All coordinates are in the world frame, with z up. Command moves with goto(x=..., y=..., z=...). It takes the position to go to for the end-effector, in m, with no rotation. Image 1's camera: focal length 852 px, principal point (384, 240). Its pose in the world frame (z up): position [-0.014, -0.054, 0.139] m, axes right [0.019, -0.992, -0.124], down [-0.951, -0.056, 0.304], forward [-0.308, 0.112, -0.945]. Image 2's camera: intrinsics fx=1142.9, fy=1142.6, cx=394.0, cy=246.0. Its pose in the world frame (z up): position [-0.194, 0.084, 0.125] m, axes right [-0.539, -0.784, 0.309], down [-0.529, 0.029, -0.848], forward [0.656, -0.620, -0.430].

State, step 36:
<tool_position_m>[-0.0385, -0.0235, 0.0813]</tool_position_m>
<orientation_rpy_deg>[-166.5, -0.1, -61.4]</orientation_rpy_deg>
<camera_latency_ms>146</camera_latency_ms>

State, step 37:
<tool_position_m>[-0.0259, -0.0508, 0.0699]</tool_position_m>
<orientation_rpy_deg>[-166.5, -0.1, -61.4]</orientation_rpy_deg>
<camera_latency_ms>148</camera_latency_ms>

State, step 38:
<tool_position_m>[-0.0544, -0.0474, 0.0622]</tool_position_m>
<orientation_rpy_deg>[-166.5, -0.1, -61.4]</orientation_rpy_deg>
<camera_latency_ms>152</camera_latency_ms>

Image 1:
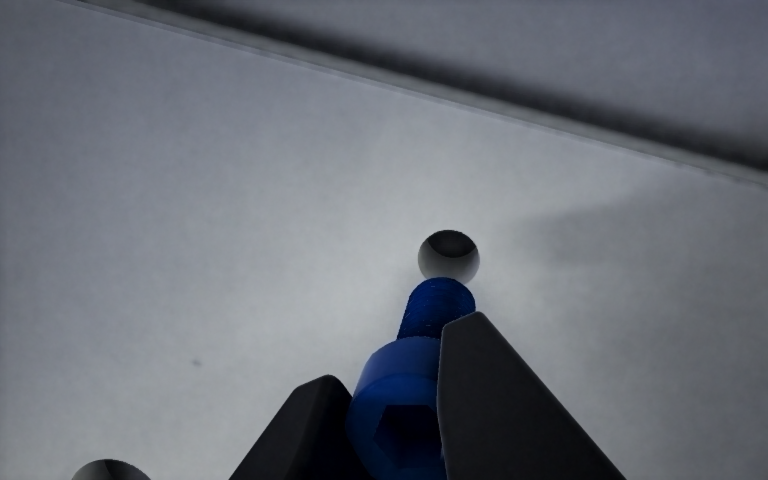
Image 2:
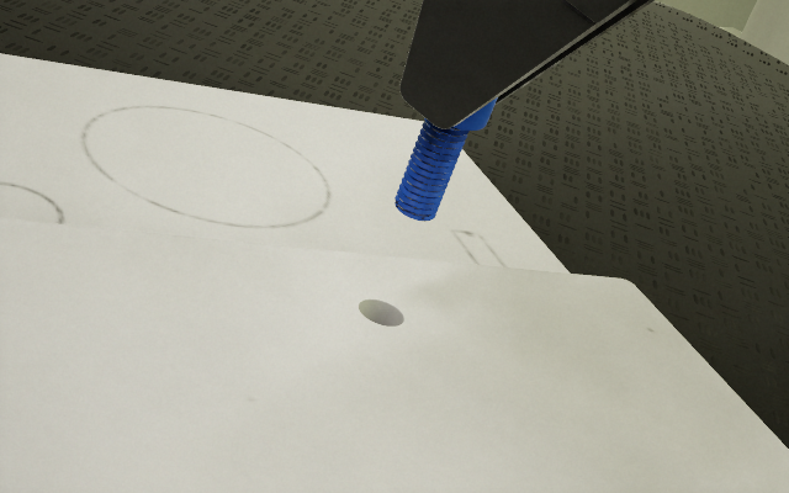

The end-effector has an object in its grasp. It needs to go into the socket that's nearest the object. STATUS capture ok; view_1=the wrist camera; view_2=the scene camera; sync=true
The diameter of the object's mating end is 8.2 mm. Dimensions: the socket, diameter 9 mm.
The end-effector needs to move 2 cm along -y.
goto(x=-0.0544, y=-0.0674, z=0.0622)
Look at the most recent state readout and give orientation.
[-166.5, -0.1, -61.4]
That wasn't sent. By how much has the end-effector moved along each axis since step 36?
[-0.0159, -0.0239, -0.0191]
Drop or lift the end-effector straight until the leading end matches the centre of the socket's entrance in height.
goto(x=-0.0544, y=-0.0474, z=0.0401)
